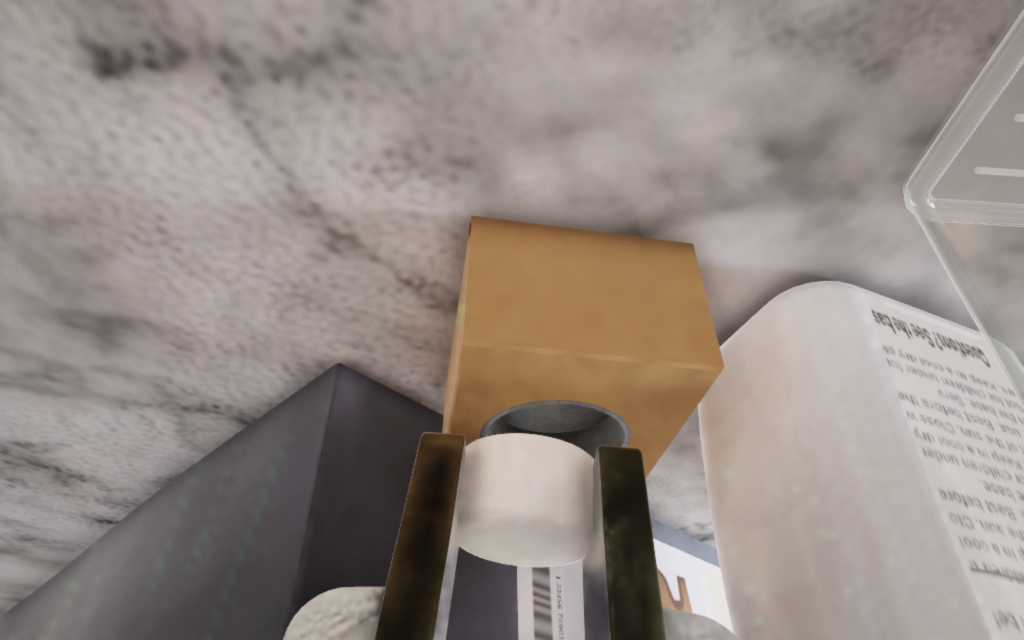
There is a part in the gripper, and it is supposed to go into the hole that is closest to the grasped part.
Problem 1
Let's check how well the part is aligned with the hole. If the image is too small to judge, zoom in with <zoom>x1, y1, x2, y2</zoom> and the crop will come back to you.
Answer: <zoom>380, 260, 720, 600</zoom>
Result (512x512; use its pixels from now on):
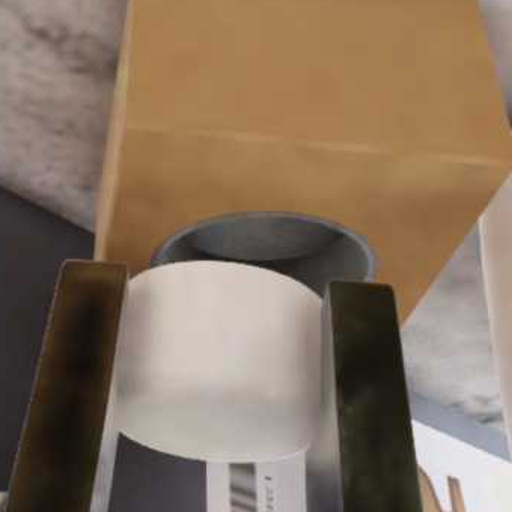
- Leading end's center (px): [223, 311]
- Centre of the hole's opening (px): [264, 269]
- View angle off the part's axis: 63 degrees
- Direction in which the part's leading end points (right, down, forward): [0.09, -0.77, 0.64]
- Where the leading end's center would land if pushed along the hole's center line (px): [222, 262]
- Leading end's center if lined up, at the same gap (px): [266, 318]
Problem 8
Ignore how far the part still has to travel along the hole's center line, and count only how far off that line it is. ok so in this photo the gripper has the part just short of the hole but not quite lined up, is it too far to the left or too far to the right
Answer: too far to the left
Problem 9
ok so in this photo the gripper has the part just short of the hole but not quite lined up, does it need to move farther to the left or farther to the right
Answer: farther to the right
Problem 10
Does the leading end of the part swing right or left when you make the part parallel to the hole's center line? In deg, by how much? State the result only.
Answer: Left, 5 degrees
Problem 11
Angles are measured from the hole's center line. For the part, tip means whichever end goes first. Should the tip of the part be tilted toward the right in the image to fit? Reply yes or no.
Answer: no
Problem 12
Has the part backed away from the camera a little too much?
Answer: No
